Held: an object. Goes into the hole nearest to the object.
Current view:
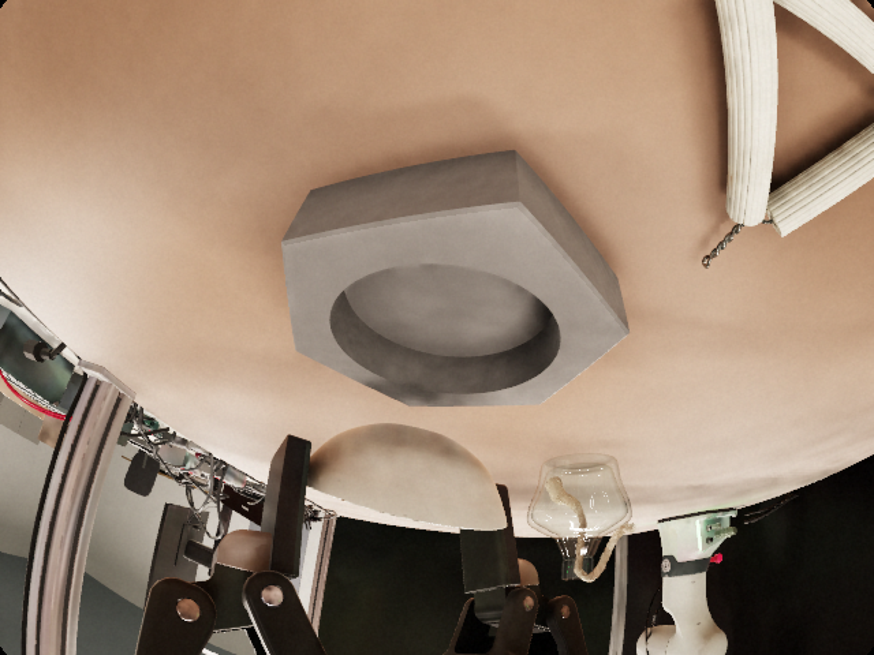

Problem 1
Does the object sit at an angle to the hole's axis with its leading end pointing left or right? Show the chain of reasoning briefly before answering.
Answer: Leading end at (417, 430)
20 mm back along its center line: (403, 491)
If it were straight, that would be at (408, 491)
The difference has a component of 5.7 px left
At about 3.28 px/mm, that's 5.7 / 3.28 = 1.7 mm
Its rear end leans asin(1.7 / 20) = 5° that way, so its leading end points right
=> Right
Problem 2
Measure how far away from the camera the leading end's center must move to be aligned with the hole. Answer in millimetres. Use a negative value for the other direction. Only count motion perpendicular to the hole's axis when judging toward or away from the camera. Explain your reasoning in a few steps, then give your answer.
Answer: Leading end at (417, 430), hole at (443, 345)
Gap along the axis ≈ 16.1 mm
Pushed straight in, it lands at (423, 385)
Its miss has a component of 42.0 px away from the camera
Scale that way ≈ 1.52 px/mm
Offset = 42.0 / 1.52 = 27.6 mm
=> -27.6
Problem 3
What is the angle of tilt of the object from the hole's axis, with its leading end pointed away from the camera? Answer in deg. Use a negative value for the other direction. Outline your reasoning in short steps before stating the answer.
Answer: If it were straight, the object would be seen about 72° from end-on
It's seen about 83° from end-on
Its rear end leans 83 - 72 = 11° away from the camera, so its leading end points toward the camera
=> -11
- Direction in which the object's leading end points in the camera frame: [0.21, -0.90, 0.39]
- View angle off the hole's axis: 59°
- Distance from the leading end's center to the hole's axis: 27.9 mm
